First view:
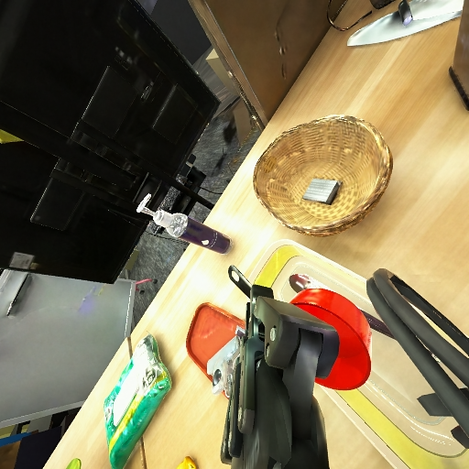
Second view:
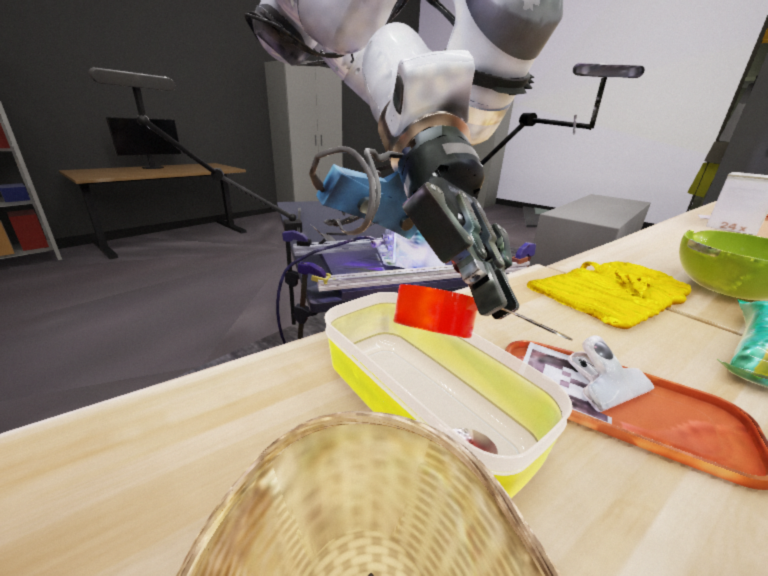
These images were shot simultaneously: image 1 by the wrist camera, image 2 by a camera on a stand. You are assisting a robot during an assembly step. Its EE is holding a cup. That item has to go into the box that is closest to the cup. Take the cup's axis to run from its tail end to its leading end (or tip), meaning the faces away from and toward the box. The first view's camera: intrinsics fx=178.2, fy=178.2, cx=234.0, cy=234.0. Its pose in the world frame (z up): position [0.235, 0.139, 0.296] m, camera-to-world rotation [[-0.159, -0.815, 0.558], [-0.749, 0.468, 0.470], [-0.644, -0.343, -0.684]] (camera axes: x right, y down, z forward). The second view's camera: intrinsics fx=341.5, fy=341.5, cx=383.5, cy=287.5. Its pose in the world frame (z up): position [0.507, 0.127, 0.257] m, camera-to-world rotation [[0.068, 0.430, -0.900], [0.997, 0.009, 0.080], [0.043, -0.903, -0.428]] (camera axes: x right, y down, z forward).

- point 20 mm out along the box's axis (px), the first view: (326, 322)
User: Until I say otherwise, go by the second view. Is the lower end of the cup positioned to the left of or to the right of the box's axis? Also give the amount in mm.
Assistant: 0.4 mm right
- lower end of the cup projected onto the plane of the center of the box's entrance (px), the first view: (331, 322)
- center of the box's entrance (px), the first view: (331, 322)
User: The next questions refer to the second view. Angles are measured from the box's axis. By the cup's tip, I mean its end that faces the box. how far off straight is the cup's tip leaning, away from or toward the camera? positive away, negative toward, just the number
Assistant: -30°
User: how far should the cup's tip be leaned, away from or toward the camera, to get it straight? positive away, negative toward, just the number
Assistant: +30°
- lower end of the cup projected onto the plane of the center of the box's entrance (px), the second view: (429, 348)
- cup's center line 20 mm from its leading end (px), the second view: (435, 308)
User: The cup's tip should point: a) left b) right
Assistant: b
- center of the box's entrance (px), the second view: (428, 348)
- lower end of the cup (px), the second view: (431, 330)
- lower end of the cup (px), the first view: (325, 322)
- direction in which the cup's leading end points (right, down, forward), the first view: [0.63, -0.18, 0.76]
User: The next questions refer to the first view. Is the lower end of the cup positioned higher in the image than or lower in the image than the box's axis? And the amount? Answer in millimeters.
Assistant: 0.2 mm higher
